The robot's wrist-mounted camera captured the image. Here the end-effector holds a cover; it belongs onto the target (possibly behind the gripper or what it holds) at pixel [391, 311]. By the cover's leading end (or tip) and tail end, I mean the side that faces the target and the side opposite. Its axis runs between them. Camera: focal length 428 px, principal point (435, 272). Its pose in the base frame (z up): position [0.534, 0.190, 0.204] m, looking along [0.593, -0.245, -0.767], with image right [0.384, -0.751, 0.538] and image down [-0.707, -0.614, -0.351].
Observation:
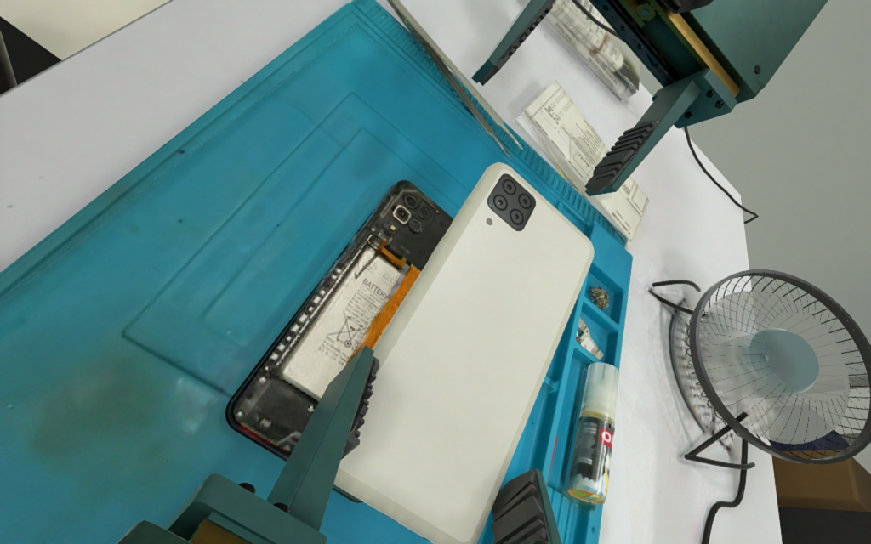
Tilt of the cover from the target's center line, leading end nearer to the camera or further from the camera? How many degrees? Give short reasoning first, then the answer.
Leading end at (478, 331)
10 mm back along its center line: (490, 329)
If it were straight, that would be at (492, 326)
The difference has a component of 2.6 px nearer to the camera
At about 1.64 px/mm, that's 2.6 / 1.64 = 1.6 mm
Its tail end leans asin(1.6 / 10) = 9° that way, so its leading end points further from the camera
Final answer: 9° further
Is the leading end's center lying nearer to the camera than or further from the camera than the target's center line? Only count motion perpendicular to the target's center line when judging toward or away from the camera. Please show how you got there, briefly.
Leading end at (478, 331), target at (391, 311)
Gap along the axis ≈ 38.7 mm
Pushed straight on, it lands at (434, 349)
Its miss has a component of 22.3 px further from the camera
Scale that way ≈ 1.59 px/mm
Offset = 22.3 / 1.59 = 14.0 mm
Final answer: further
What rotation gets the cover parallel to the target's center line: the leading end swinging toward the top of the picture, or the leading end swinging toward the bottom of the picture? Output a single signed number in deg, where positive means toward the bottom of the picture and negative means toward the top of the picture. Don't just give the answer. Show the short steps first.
Leading end at (478, 331)
10 mm back along its center line: (490, 329)
If it were straight, that would be at (492, 326)
The difference has a component of 1.9 px toward the bottom of the picture
At about 2.27 px/mm, that's 1.9 / 2.27 = 0.8 mm
Its tail end leans asin(0.8 / 10) = 5° that way, so its leading end points toward the top of the picture
Final answer: 5
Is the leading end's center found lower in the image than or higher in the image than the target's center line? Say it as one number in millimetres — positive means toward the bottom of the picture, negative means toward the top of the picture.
27.9
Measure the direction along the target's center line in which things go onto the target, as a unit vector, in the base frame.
[0.00, 0.00, -1.00]
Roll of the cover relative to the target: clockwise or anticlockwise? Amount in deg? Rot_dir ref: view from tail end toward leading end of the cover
0°
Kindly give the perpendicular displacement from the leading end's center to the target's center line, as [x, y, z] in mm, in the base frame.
[2.5, 31.1, 0.0]
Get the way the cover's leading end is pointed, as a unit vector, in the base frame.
[0.18, -0.01, -0.98]
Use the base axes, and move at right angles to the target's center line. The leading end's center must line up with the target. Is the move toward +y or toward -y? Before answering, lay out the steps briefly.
Move toward the bottom of the picture ≈ -27.9 mm, along [-0.52, -0.85, 0.00]
Move further from the camera ≈ -14.0 mm, along [0.85, -0.52, 0.00]
y: -27.9 × -0.85 + -14.0 × -0.52 = 31.0 mm
Final answer: +y
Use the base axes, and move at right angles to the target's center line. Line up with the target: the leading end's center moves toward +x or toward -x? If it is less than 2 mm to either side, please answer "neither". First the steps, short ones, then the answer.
Move toward the bottom of the picture ≈ -27.9 mm, along [-0.52, -0.85, 0.00]
Move further from the camera ≈ -14.0 mm, along [0.85, -0.52, 0.00]
x: -27.9 × -0.52 + -14.0 × 0.85 = 2.6 mm
Final answer: +x
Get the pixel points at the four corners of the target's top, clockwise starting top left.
(403, 173), (491, 249), (373, 508), (221, 416)
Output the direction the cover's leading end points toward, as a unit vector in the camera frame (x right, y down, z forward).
[-0.45, 0.23, 0.86]
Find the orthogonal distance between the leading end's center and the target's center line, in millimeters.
31.2
